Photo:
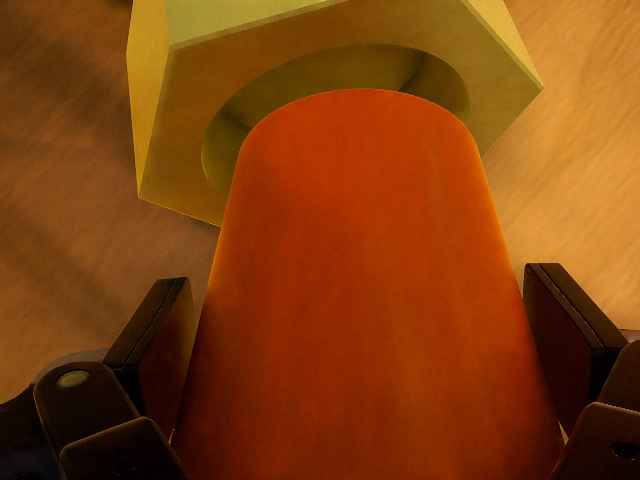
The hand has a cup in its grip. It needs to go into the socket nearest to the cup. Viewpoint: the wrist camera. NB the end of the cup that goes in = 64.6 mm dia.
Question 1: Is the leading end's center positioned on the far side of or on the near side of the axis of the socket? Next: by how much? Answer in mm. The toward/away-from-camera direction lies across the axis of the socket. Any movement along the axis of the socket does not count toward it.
4.4 mm to the near side
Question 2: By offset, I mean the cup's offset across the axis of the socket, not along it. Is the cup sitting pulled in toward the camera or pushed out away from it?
Pulled in toward the camera, 4.4 mm.
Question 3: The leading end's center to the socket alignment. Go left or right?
Left
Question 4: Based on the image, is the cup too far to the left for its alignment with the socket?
No
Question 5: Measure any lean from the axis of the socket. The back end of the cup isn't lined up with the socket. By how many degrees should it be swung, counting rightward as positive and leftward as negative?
+12°
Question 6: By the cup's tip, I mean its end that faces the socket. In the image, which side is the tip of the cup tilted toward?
Right
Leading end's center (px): (356, 156)
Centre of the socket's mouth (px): (338, 145)
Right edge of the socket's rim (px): (470, 107)
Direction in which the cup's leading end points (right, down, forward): [0.00, -0.90, 0.44]
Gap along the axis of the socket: 7.7 mm
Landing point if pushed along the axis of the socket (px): (349, 131)
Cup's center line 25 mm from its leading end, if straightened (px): (381, 245)
